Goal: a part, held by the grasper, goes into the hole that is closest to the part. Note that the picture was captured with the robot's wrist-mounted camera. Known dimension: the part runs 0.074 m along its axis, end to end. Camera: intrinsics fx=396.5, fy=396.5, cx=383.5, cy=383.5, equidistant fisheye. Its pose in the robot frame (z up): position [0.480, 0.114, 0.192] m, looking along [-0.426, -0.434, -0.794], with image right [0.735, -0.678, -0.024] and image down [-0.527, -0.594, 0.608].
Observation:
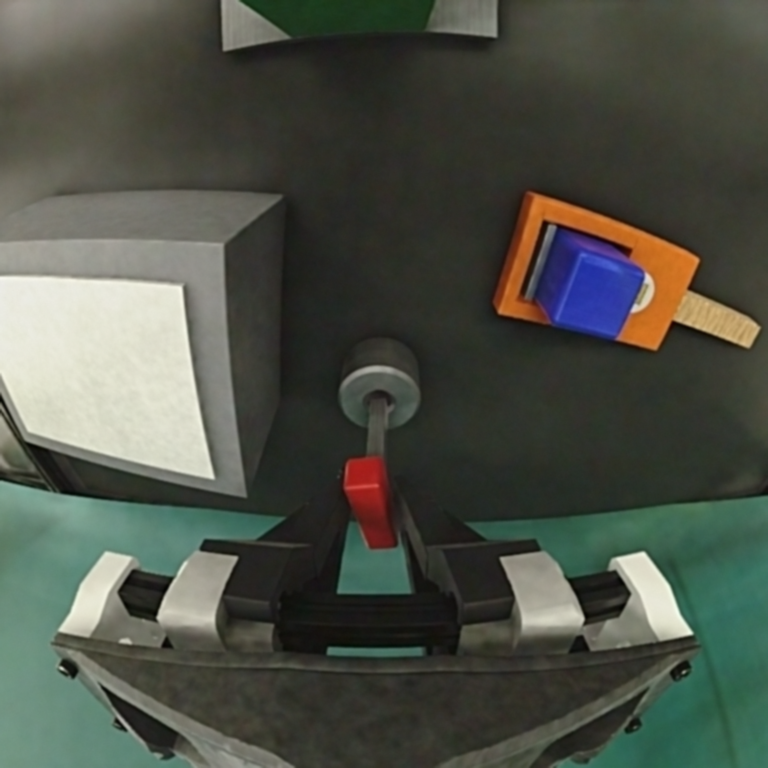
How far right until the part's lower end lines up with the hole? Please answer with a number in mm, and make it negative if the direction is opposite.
-0.2
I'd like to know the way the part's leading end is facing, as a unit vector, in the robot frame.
[-0.01, -0.01, -1.00]
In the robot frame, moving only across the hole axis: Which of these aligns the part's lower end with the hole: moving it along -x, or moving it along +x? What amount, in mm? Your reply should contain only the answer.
0.0 mm
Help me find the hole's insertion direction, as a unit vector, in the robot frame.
[0.00, 0.00, -1.00]
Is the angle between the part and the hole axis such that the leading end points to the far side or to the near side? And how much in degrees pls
far side, 1 deg
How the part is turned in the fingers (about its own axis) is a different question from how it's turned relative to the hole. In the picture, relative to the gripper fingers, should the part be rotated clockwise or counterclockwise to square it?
It should be rotated clockwise.
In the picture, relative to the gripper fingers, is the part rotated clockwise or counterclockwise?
It's rotated counterclockwise.
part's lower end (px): (379, 403)
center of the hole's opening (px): (379, 402)
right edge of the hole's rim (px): (394, 403)
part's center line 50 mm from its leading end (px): (375, 477)
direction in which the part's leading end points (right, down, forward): [0.02, -0.60, 0.80]
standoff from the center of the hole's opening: 1.0 mm
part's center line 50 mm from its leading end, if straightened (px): (375, 478)
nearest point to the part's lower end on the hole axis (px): (379, 403)
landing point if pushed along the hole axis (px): (379, 402)
